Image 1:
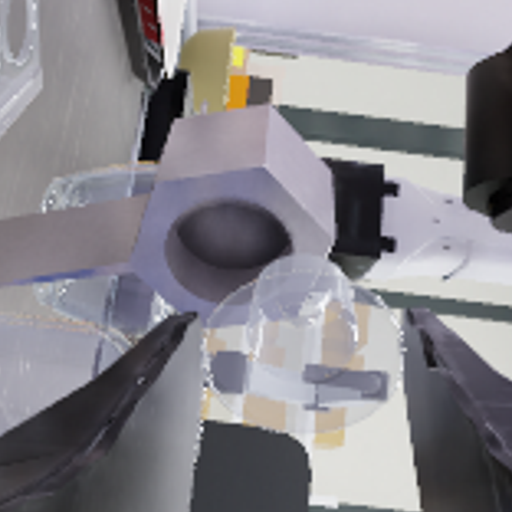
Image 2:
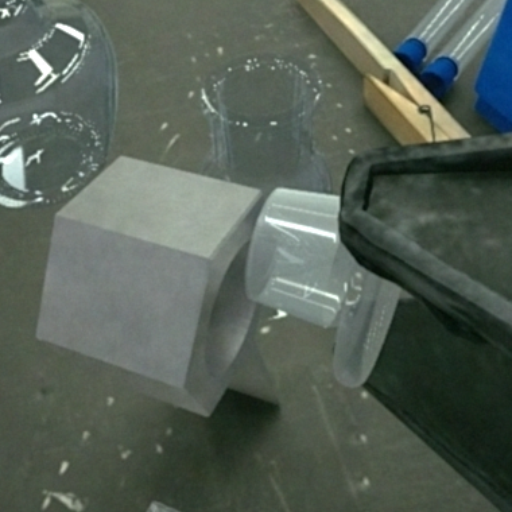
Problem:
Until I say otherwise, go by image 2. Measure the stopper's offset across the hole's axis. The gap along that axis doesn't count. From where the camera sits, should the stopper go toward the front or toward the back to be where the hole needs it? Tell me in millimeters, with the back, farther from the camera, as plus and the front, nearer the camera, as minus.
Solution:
+10.6 mm
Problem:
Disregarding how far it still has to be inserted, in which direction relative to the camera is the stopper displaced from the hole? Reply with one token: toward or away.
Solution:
toward
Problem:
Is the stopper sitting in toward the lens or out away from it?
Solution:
in
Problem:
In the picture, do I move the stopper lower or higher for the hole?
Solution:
Move it lower in the picture.
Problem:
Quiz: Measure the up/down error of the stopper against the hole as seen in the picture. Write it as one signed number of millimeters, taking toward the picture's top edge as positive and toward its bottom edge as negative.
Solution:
+12.9 mm
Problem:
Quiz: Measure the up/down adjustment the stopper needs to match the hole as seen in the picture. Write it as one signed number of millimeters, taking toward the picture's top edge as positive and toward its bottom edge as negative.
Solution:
-12.9 mm
